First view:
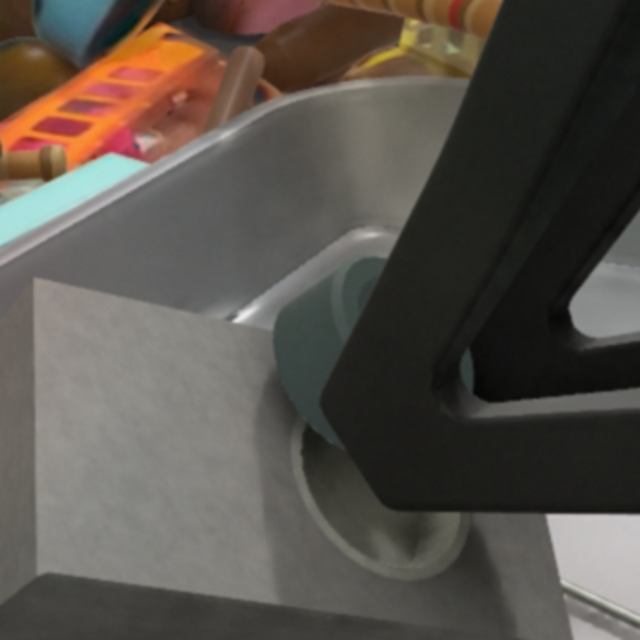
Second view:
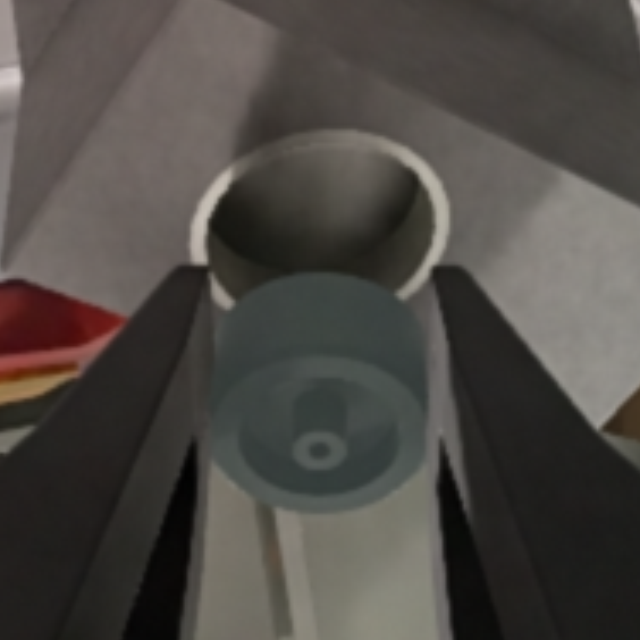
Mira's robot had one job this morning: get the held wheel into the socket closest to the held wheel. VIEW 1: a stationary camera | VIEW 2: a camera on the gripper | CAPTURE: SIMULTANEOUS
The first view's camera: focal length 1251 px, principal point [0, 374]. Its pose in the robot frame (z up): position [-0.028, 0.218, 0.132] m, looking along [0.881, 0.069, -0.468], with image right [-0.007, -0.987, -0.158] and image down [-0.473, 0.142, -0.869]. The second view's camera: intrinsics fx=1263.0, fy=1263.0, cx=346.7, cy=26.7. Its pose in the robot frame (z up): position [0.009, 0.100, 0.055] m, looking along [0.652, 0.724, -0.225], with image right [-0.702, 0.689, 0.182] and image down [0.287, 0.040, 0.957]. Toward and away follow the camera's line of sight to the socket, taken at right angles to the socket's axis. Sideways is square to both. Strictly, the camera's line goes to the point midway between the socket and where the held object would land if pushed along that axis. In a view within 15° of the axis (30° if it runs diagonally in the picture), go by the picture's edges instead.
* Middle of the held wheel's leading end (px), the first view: [338, 377]
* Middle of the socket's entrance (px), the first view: [382, 477]
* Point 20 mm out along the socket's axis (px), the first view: [503, 404]
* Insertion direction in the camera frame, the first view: [-0.37, 0.44, 0.82]
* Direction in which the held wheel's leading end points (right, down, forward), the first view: [-0.50, 0.44, 0.74]
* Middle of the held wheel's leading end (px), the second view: [320, 352]
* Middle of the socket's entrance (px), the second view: [321, 236]
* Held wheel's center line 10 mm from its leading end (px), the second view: [319, 429]
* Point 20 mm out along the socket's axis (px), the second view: [354, 397]
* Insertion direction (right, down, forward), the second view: [-0.15, -0.51, 0.85]
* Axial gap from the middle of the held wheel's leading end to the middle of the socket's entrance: 2.7 mm
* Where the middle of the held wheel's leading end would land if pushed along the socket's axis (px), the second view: [316, 332]
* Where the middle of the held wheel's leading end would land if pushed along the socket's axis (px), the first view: [325, 387]
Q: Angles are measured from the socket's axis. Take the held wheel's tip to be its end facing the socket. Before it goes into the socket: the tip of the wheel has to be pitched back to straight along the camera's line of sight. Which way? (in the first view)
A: Away from the lens
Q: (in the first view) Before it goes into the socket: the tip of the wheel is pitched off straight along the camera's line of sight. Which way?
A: Toward the lens
